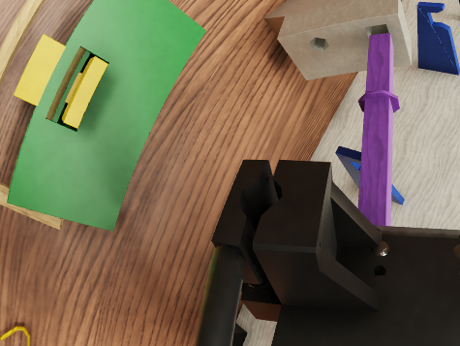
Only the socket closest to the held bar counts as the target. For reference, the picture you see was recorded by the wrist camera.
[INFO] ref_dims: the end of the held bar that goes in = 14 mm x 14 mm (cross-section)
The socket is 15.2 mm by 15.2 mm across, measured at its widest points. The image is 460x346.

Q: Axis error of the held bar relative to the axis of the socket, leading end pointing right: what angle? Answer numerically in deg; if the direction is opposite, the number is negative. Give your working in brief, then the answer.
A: Leading end at [381, 41]
50 mm back along its center line: [379, 97]
If it were straight, that would be at [378, 97]
The difference has a component of 1.6 px right
At about 1.71 px/mm, that's 1.6 / 1.71 = 0.9 mm
Its back end leans asin(0.9 / 50) = 1° that way, so its leading end points left
Answer: -1

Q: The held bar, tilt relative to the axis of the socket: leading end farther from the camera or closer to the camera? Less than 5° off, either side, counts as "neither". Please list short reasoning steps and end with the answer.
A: If it were straight, the held bar would be seen about 42° from end-on
It's seen about 42° from end-on
Its back end leans 42 - 42 = 0°
Answer: neither

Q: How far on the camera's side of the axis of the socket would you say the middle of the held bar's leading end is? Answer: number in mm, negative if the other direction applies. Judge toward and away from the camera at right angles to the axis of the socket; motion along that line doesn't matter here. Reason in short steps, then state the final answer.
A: Leading end at [381, 41], socket at [378, 33]
Gap along the axis ≈ 8.3 mm
Pushed straight in, it lands at [382, 33]
Its miss has a component of 0.4 px closer to the camera
Scale that way ≈ 1.04 px/mm
Offset = 0.4 / 1.04 = 0.4 mm
Answer: +0.4
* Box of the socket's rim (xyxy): [364, 24, 391, 42]
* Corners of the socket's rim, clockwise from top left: [364, 27], [386, 24], [391, 39], [370, 42]
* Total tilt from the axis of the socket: 1°
